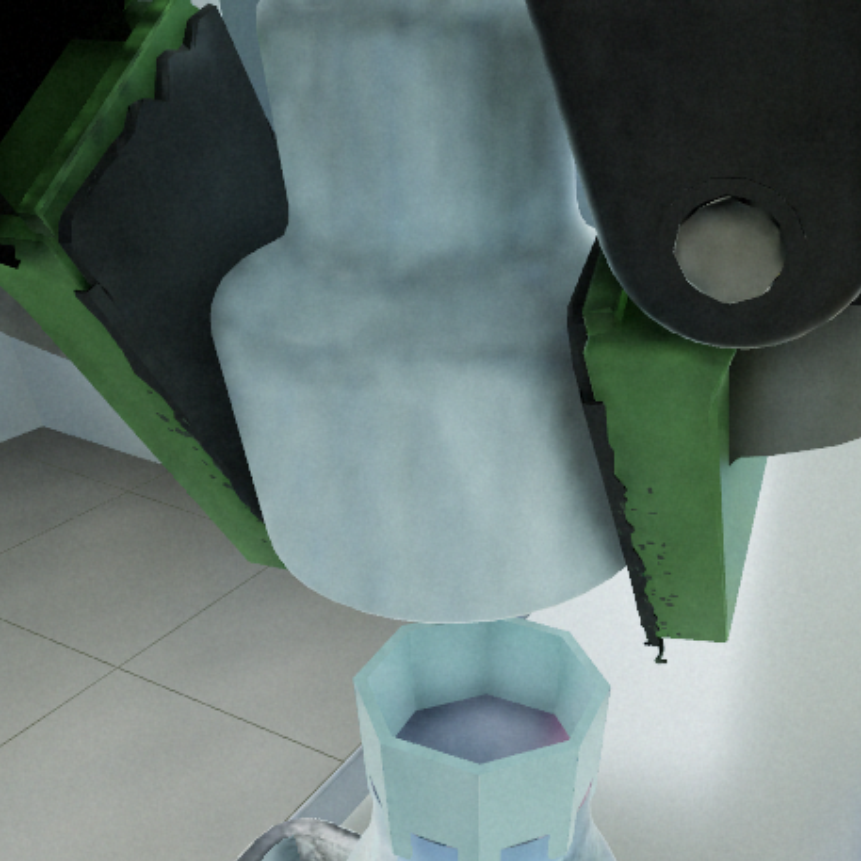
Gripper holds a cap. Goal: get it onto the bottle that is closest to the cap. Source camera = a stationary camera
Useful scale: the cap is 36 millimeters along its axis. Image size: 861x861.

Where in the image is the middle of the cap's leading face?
[468, 516]
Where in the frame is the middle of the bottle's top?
[483, 682]
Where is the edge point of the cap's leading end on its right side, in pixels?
[652, 508]
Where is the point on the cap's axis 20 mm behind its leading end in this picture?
[443, 277]
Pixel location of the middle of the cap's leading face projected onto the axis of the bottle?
[484, 502]
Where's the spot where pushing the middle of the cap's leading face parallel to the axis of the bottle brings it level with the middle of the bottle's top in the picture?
[470, 698]
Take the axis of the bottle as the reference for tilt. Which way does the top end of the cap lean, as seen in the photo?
Left
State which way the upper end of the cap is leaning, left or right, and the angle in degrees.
Left, 4.5 degrees
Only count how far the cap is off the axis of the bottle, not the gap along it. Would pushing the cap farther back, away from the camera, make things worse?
No
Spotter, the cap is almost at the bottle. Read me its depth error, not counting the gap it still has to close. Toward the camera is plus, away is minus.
+2.8 mm
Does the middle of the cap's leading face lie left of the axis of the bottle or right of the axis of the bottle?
left
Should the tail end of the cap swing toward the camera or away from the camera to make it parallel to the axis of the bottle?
away
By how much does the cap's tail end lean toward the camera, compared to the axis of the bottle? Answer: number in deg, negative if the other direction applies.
1.6
